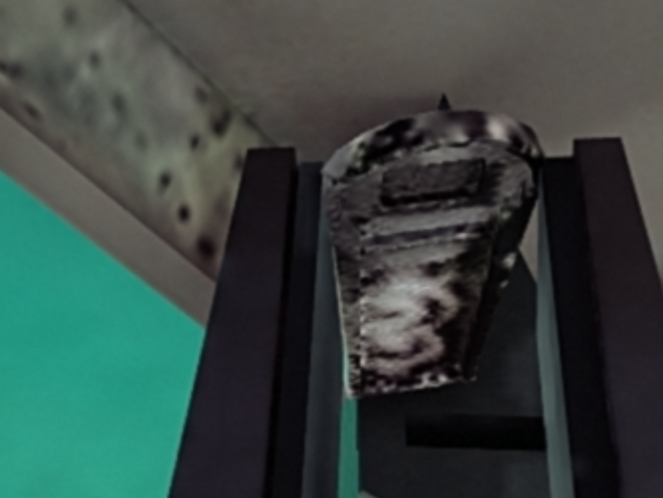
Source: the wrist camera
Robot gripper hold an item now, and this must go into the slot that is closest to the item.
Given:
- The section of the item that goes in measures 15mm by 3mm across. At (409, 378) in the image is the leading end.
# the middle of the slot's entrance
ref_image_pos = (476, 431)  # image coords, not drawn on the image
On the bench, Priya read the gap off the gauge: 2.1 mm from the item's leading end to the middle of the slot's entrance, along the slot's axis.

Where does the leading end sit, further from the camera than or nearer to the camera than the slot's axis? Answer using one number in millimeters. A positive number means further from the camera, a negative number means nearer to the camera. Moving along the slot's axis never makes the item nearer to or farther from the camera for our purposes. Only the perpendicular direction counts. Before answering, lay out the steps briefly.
Leading end at (409, 378), slot at (476, 431)
Gap along the axis ≈ 2.1 mm
Pushed straight in, it lands at (406, 387)
Its miss has a component of 14.4 px further from the camera
Scale that way ≈ 7.56 px/mm
Offset = 14.4 / 7.56 = 1.9 mm
So: 1.9

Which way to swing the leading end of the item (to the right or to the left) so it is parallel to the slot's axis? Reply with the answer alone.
Left

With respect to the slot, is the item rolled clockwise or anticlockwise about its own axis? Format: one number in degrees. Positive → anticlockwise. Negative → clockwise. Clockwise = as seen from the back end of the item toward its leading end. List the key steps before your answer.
Across its leading end, its midline runs from (345, 388) to (473, 368)
Matched to the slot, that would run from (344, 379) to (474, 376)
So it's rolled about 8° anticlockwise
So: 8

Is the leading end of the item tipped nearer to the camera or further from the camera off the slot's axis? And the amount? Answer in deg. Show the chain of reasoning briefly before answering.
If it were straight, the item would be seen about 33° from end-on
It's seen about 21° from end-on
Its back end leans 33 - 21 = 12° nearer to the camera, so its leading end points further from the camera
So: Further, 12°

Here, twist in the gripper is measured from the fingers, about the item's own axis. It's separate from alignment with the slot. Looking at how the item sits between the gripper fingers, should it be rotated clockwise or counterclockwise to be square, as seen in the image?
Clockwise

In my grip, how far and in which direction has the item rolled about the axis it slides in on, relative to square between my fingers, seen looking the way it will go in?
9° counterclockwise

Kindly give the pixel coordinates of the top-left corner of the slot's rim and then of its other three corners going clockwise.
(404, 411), (545, 417), (549, 451), (406, 446)

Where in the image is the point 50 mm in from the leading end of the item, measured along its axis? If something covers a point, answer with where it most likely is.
(435, 161)

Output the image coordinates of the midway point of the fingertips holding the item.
(438, 250)

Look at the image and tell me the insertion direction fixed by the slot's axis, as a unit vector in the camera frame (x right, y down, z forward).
[-0.20, 0.64, 0.74]

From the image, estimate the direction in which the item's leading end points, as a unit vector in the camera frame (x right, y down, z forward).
[-0.06, 0.50, 0.87]
